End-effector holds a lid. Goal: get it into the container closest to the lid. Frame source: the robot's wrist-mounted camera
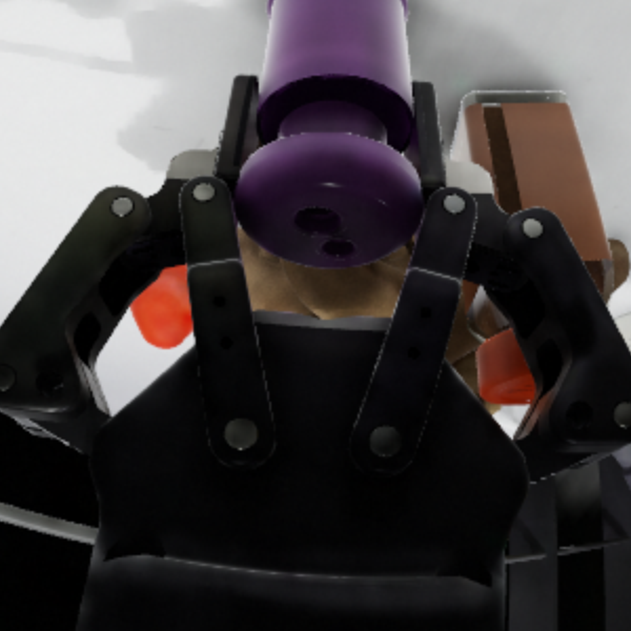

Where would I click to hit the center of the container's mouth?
(335, 130)
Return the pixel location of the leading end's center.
(332, 138)
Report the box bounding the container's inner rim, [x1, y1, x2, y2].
[262, 78, 409, 174]
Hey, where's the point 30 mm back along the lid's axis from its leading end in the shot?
(326, 233)
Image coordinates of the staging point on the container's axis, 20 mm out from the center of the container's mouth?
(333, 192)
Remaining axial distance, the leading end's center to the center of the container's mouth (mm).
1.1 mm
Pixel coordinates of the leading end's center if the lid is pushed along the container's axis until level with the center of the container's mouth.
(332, 135)
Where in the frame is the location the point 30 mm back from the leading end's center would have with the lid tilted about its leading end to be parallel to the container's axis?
(329, 235)
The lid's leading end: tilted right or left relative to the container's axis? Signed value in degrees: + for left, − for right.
-1
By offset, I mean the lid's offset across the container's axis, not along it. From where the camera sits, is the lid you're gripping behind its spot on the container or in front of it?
Behind
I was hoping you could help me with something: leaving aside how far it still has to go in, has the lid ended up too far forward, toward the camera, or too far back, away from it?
back
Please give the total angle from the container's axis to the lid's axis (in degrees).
2°
